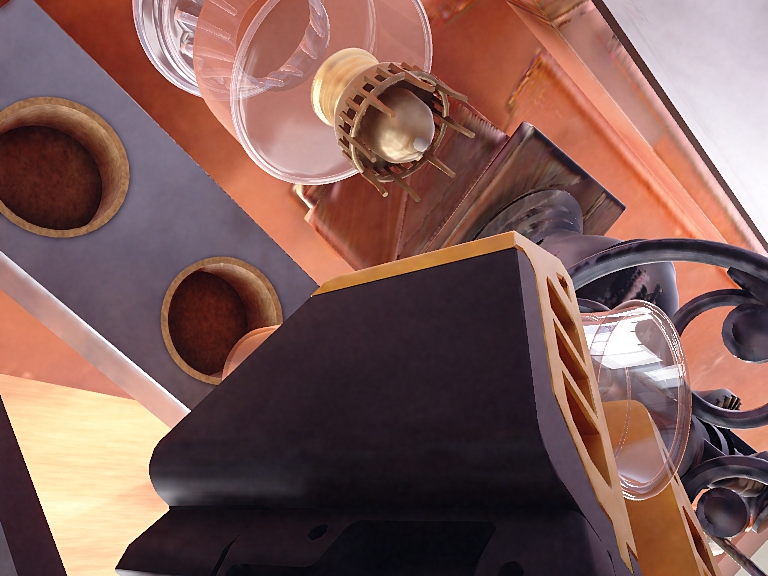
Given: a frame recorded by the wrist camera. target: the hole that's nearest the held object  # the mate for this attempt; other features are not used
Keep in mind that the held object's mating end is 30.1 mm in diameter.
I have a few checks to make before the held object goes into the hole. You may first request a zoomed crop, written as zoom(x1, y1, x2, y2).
zoom(20, 190, 400, 570)
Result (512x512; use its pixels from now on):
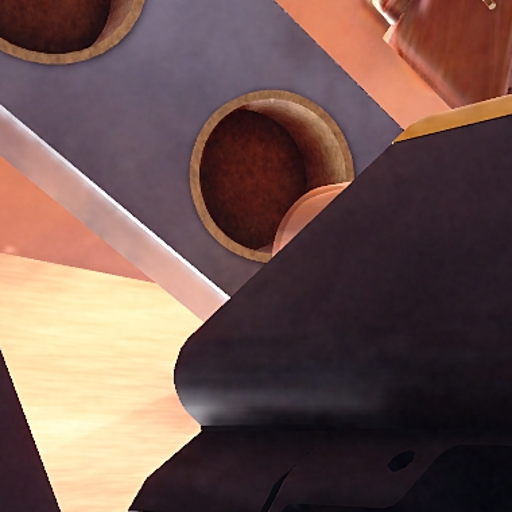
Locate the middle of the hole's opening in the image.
(275, 175)
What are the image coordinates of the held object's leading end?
(334, 256)
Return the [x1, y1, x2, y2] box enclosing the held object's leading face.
[271, 184, 392, 329]
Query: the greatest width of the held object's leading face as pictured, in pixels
145 px
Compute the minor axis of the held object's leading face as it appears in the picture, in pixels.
120 px
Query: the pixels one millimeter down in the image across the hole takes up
4.9
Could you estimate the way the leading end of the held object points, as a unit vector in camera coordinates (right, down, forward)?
[-0.68, 0.06, 0.73]
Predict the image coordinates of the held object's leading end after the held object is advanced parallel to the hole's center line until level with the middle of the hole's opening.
(298, 255)
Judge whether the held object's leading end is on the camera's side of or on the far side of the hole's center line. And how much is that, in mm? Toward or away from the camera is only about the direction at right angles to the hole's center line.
Far side, 4.7 mm
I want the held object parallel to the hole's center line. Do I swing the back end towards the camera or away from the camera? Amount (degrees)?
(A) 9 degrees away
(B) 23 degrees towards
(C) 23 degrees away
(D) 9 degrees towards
D
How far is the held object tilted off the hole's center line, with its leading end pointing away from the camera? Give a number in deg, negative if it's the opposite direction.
-9
